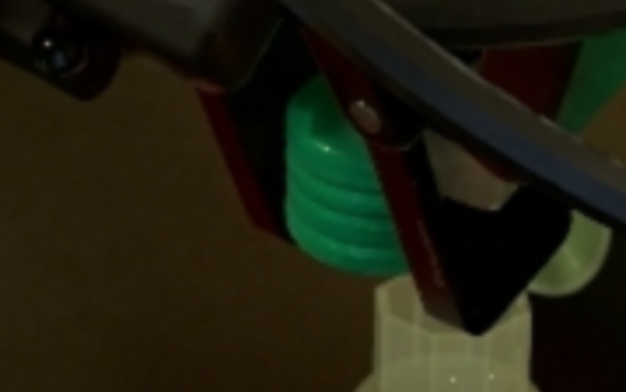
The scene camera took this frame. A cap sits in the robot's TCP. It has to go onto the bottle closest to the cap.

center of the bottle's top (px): (453, 301)
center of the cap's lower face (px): (388, 223)
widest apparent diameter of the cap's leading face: 204 px
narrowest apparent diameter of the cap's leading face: 110 px
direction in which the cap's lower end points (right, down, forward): [-0.03, 0.85, 0.53]
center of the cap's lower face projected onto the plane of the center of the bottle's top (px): (386, 282)
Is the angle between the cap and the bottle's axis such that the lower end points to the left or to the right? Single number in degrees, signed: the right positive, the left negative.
1
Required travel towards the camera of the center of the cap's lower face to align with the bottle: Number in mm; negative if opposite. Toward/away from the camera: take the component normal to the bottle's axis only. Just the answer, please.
4.2
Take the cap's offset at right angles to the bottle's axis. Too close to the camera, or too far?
Too far.
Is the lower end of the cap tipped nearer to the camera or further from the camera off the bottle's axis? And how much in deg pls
further, 5°
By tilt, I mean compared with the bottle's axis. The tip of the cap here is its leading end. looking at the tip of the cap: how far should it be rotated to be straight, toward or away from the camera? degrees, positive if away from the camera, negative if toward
-5°
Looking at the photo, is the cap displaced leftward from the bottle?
Yes
